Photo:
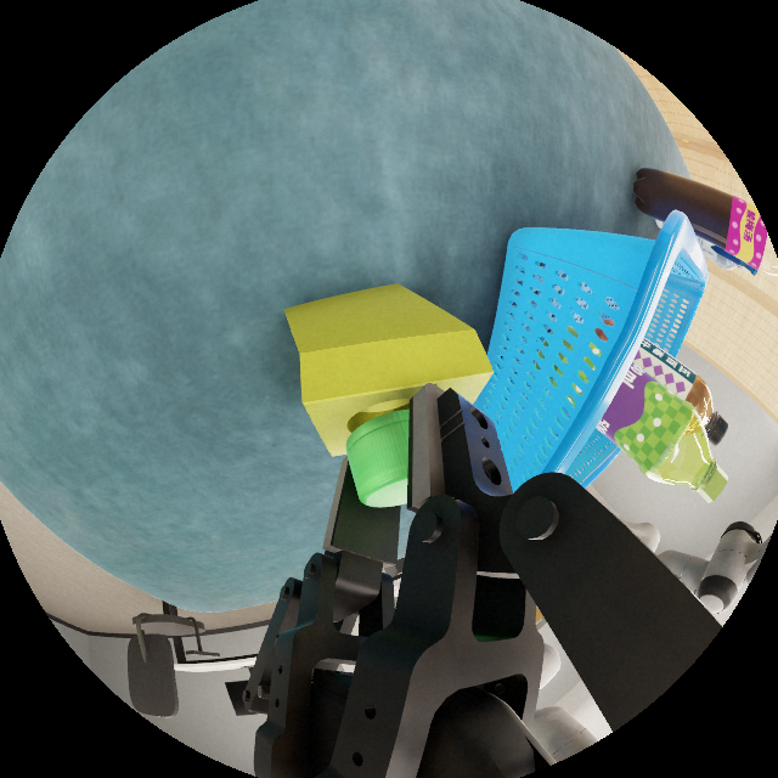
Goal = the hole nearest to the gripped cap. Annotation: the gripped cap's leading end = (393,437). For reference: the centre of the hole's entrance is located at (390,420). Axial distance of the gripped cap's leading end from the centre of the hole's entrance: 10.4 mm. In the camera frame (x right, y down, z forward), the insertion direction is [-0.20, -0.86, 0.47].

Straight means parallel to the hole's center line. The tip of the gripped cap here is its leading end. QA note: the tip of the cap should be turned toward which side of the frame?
Right
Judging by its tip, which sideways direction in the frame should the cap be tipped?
Right
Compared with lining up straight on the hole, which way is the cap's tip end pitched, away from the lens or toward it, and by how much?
Away from the lens, 8.8°
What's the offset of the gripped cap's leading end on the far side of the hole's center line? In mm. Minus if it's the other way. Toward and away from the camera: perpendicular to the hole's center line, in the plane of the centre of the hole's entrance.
-11.1
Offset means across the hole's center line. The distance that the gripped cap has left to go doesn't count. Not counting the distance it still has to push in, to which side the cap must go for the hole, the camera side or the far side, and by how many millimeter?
To the far side, 11.1 mm.
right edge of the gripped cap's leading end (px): (440,423)
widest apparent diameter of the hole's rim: 88 px
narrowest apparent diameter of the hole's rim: 33 px
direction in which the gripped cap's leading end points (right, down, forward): [-0.25, -0.76, 0.59]
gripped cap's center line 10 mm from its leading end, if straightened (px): (400,467)
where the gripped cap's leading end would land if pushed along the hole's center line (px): (387,408)
